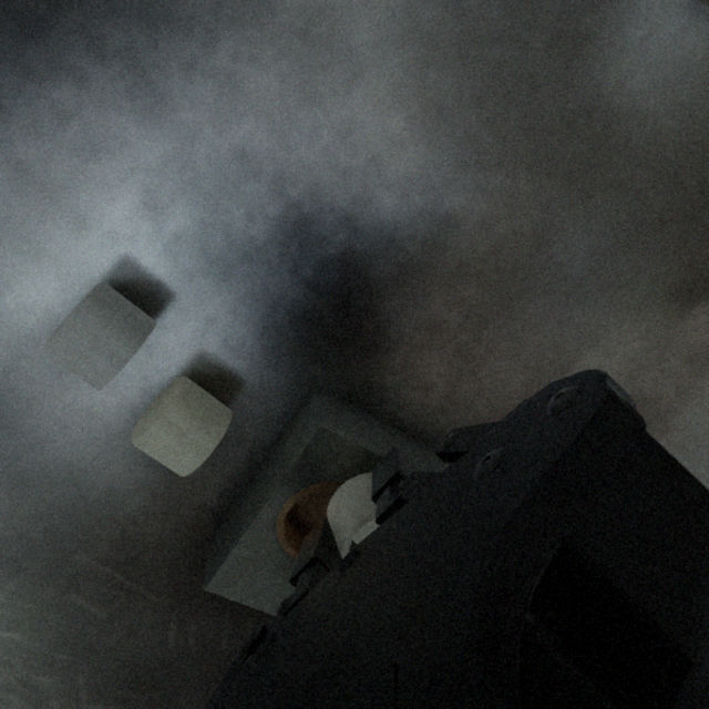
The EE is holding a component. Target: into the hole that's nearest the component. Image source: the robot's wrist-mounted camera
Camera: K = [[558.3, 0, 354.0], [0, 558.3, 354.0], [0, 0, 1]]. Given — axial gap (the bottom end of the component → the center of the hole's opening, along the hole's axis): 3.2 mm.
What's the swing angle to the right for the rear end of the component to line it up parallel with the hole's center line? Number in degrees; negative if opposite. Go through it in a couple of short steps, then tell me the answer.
Leading end at (365,505)
10 mm back along its center line: (379,533)
If it were straight, that would be at (373,535)
The difference has a component of 6.4 px to the right
At about 4.71 px/mm, that's 6.4 / 4.71 = 1.4 mm
Its rear end leans asin(1.4 / 10) = 8° that way, so its leading end points to the left
=> -8
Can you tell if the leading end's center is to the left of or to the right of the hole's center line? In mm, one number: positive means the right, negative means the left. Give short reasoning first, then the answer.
Leading end at (365,505), hole at (329,525)
Gap along the axis ≈ 3.2 mm
Pushed straight in, it lands at (363,496)
Its miss has a component of 39.5 px to the right
Scale that way ≈ 4.26 px/mm
Offset = 39.5 / 4.26 = 9.3 mm
=> 9.3
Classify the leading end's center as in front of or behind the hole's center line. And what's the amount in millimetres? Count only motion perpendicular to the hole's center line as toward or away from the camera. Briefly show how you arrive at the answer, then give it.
Leading end at (365,505), hole at (329,525)
Gap along the axis ≈ 3.2 mm
Pushed straight in, it lands at (363,496)
Its miss has a component of 21.2 px toward the viewer
Scale that way ≈ 3.41 px/mm
Offset = 21.2 / 3.41 = 6.2 mm
=> 6.2 mm in front
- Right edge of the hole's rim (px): (373,515)
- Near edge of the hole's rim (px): (321,488)
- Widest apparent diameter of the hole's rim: 90 px
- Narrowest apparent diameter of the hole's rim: 71 px
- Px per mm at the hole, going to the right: 4.2
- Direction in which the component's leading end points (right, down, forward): [-0.27, -0.36, 0.89]
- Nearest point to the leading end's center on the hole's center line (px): (330,534)
